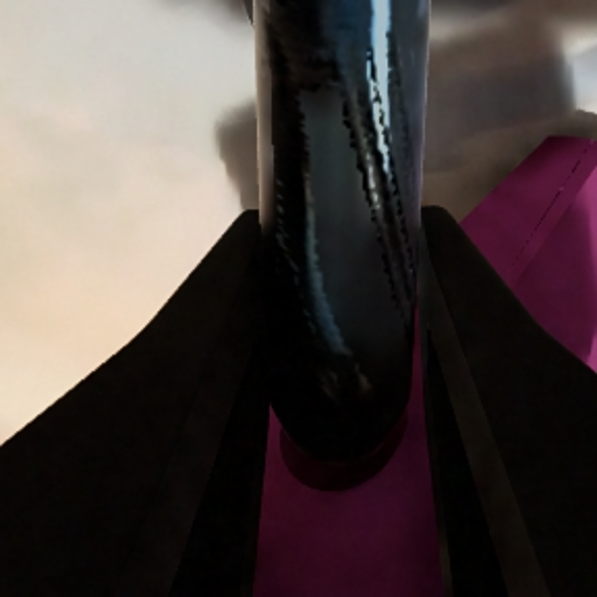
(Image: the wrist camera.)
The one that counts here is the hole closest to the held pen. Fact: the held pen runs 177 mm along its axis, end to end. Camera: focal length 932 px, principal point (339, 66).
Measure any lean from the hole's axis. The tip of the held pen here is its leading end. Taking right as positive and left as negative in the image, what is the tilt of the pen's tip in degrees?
-16°
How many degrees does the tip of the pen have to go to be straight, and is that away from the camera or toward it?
3°, away from the camera
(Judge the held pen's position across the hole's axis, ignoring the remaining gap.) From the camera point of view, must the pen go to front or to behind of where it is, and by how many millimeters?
To behind, 12 mm
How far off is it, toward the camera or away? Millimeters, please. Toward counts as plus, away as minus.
+12 mm
